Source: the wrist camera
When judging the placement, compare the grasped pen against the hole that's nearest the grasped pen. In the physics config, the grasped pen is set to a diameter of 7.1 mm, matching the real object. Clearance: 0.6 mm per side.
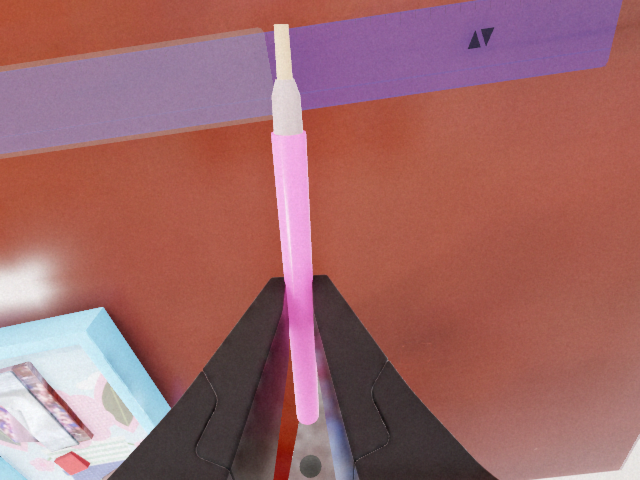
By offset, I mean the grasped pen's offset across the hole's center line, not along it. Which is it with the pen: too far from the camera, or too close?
Too close to the camera, 2.6 mm.
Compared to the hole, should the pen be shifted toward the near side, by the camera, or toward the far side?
Toward the far side, 2.6 mm.
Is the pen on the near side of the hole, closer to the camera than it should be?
Yes
